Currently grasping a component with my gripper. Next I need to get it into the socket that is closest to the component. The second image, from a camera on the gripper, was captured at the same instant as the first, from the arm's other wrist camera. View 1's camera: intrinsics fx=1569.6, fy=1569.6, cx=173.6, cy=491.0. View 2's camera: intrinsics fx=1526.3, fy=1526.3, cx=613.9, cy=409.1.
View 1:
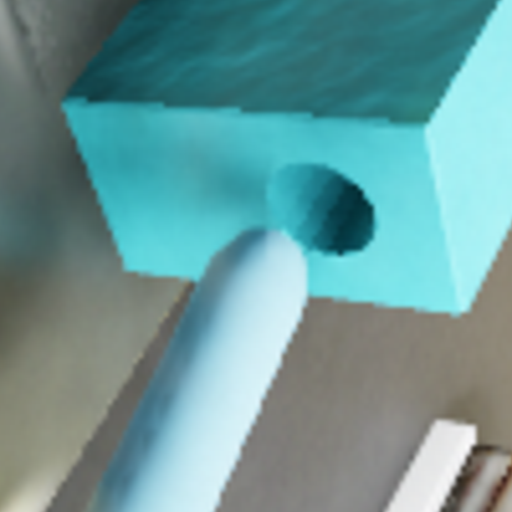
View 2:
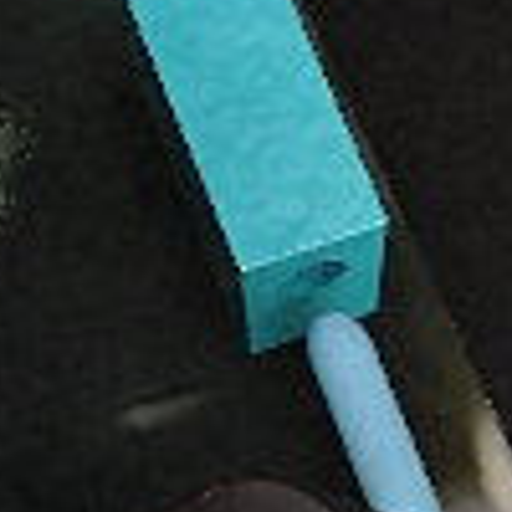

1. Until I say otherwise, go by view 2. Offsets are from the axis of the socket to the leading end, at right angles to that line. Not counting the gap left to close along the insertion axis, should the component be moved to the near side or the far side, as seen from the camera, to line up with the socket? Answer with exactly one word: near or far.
near
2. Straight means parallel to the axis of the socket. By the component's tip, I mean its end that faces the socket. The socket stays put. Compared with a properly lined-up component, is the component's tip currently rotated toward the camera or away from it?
The tip is rotated 7.4° away from the camera.
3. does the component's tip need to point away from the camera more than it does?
no
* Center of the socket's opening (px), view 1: (321, 210)
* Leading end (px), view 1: (267, 257)
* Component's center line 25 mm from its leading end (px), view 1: (170, 465)
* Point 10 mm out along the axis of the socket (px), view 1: (274, 285)
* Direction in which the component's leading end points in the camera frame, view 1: [0.34, -0.74, 0.58]
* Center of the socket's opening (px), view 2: (311, 278)
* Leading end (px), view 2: (329, 324)
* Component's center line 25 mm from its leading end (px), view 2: (392, 477)
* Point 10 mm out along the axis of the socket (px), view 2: (338, 340)
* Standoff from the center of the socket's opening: 6.6 mm
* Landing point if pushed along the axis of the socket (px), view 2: (312, 284)
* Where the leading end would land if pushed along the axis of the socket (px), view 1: (298, 208)
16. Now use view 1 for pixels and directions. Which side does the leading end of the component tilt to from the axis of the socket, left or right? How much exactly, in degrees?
Left, 4.9 deg
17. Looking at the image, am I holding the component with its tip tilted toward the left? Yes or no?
Yes
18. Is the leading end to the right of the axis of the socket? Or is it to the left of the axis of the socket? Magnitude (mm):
Left, 1.8 mm
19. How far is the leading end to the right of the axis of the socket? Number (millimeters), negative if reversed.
-1.8
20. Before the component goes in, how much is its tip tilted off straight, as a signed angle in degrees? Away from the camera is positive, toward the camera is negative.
+5.6°
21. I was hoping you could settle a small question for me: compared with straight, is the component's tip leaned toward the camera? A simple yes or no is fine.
No
